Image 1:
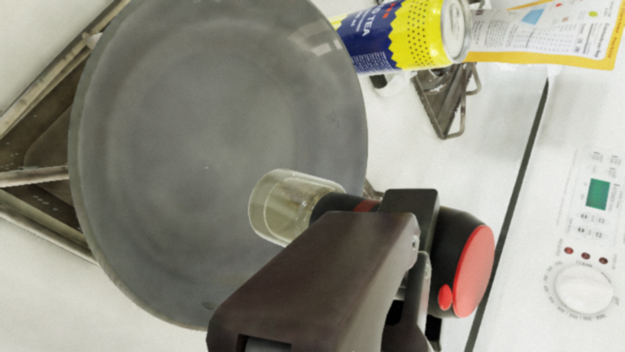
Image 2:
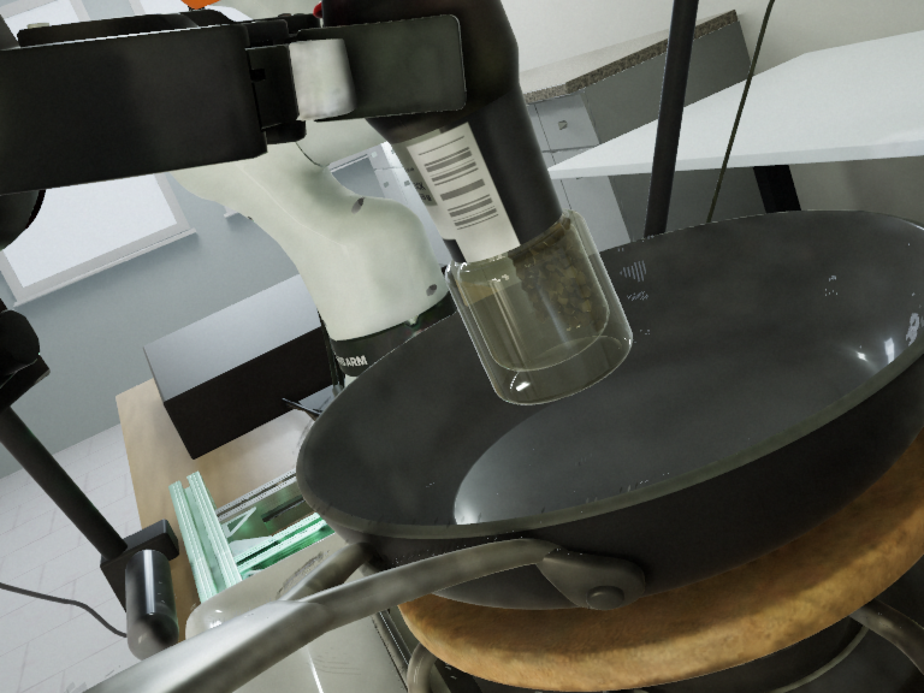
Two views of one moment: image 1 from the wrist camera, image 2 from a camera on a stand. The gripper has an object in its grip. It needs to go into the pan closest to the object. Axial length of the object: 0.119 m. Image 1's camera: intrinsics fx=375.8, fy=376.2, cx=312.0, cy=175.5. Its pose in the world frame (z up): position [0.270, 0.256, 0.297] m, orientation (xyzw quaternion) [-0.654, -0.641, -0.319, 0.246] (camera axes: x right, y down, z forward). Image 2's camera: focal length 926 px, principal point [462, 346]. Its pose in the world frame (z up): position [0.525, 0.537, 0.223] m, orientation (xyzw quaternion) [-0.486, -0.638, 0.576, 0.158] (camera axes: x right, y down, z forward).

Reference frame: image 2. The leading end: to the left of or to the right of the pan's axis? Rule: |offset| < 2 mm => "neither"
Left

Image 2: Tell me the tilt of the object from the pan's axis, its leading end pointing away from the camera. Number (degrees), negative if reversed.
+4.0

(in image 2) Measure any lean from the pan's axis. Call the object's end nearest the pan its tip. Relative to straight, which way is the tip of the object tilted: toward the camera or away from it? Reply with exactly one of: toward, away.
away

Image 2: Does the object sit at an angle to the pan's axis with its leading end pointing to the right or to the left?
Right

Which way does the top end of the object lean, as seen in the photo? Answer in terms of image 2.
Left

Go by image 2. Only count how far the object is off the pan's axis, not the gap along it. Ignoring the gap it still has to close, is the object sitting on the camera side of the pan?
Yes

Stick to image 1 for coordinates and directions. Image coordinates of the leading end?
[275, 202]

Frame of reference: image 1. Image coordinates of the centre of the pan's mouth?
[268, 156]

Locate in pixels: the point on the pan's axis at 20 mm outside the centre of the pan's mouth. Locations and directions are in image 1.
[292, 158]

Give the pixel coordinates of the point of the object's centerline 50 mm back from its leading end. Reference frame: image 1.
[339, 225]

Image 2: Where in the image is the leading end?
[565, 367]

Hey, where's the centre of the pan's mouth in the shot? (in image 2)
[599, 339]

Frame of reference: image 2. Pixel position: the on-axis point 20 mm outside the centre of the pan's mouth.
[578, 281]

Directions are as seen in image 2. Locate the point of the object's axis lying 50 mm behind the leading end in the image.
[497, 213]

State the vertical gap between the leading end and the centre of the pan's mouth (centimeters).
0.4 cm

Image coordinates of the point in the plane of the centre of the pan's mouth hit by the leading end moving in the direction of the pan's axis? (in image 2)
[570, 379]

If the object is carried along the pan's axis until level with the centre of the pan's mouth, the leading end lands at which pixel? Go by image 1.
[270, 202]
